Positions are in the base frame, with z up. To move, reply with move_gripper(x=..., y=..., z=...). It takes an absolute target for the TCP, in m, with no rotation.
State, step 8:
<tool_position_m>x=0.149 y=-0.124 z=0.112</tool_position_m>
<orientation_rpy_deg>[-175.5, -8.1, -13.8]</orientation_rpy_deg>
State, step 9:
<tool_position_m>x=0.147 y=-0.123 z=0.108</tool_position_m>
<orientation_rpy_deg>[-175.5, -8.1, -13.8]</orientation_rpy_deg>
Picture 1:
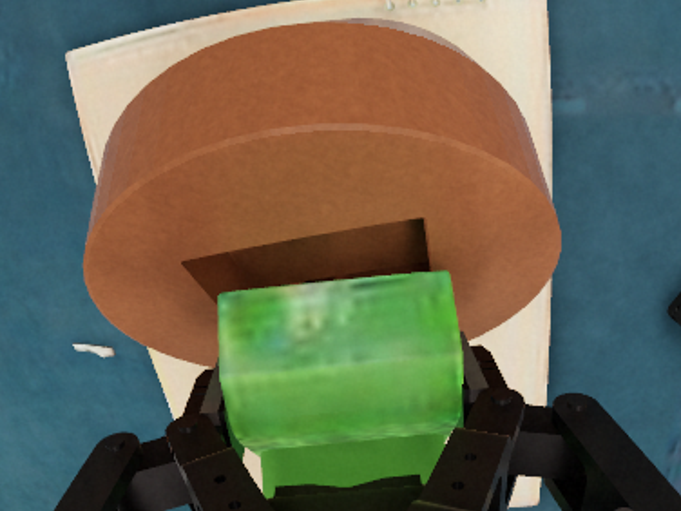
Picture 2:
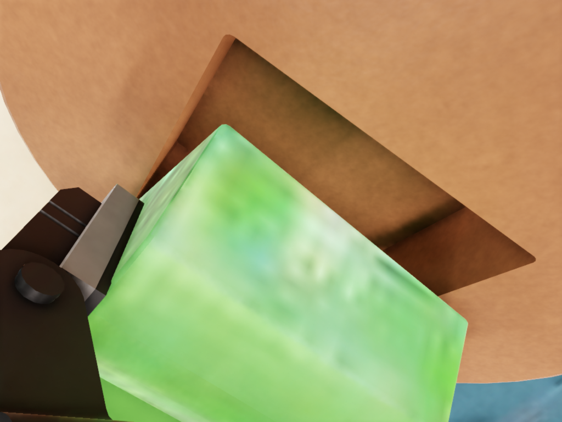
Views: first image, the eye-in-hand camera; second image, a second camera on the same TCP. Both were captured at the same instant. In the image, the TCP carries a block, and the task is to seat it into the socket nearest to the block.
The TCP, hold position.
move_gripper(x=0.147, y=-0.123, z=0.108)
